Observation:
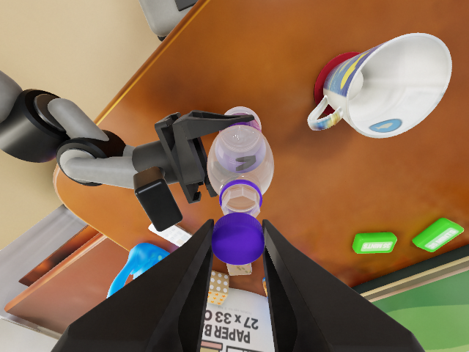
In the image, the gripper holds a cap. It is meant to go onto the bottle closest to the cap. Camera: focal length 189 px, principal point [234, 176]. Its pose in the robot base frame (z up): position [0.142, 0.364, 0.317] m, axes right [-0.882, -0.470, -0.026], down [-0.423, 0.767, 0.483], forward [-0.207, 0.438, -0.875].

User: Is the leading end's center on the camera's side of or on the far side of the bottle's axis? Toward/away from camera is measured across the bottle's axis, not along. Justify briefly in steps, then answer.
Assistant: Leading end at [237, 232], bottle at [240, 210]
Gap along the axis ≈ 11.1 mm
Pushed straight on, it lands at [238, 219]
Its miss has a component of 9.7 px away from the camera
Scale that way ≈ 1.22 px/mm
Offset = 9.7 / 1.22 = 8.0 mm
So: Far side

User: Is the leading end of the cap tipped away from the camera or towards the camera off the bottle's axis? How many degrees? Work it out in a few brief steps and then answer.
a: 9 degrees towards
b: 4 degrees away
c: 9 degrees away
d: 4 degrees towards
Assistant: Leading end at [237, 232]
10 mm back along its center line: [237, 245]
If it were straight, that would be at [237, 246]
The difference has a component of 0.9 px towards the camera
At about 1.27 px/mm, that's 0.9 / 1.27 = 0.7 mm
Its tail end leans asin(0.7 / 10) = 4° that way, so its leading end points away from the camera
So: b

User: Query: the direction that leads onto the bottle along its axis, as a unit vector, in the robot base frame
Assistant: [0.00, 0.00, -1.00]

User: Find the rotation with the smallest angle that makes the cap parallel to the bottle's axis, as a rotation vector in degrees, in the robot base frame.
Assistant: [-4, -2, 0]

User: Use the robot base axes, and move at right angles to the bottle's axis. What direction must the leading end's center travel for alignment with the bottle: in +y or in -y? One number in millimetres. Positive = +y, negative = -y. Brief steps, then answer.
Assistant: Move right ≈ 1.7 mm, along [-0.88, -0.48, 0.00]
Move away from the camera ≈ -8.0 mm, along [-0.48, 0.88, 0.00]
y: 1.7 × -0.48 + -8.0 × 0.88 = -7.9 mm
So: -7.9

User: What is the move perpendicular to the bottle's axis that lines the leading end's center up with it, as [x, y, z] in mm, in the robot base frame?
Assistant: [2.3, -7.8, 0.0]
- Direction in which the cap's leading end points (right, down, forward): [0.02, -0.42, 0.91]
